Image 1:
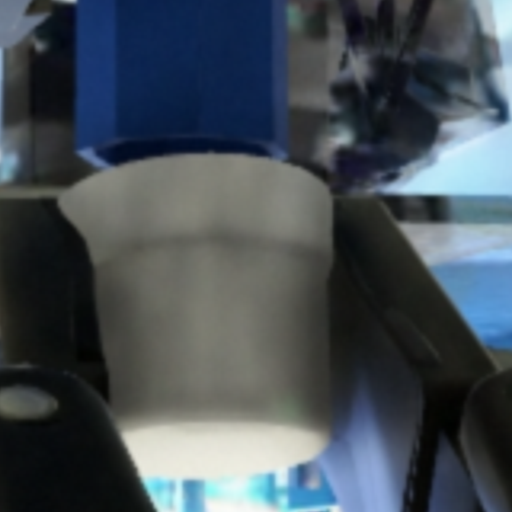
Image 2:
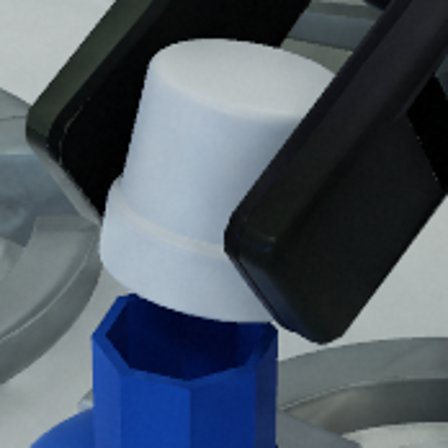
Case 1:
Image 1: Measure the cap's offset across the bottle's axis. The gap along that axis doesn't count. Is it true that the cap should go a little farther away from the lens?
Yes
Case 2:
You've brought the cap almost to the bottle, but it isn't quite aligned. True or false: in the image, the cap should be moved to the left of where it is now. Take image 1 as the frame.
True
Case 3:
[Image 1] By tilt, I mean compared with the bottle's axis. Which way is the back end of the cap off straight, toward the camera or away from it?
Toward the camera, by 13°.
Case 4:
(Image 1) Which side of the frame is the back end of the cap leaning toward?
Right
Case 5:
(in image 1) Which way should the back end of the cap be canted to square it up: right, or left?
It should be canted left.
